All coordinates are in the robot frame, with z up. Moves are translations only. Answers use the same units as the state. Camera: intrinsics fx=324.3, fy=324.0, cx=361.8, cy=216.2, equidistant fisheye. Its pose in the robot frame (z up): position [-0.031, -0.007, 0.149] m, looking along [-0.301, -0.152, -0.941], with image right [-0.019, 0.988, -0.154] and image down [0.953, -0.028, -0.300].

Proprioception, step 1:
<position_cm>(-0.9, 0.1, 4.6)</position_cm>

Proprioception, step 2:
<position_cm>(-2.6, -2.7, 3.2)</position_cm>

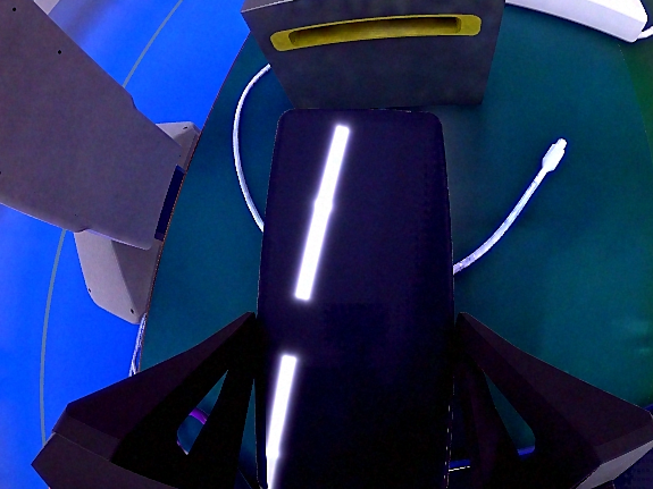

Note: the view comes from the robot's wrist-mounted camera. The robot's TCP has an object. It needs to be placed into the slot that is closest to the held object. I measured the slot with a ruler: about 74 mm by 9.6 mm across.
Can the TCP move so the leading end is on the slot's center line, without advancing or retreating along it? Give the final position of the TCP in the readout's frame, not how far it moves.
(-2.6, -1.7, 6.0)
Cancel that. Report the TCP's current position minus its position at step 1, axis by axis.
(-1.7, -2.8, -1.4)
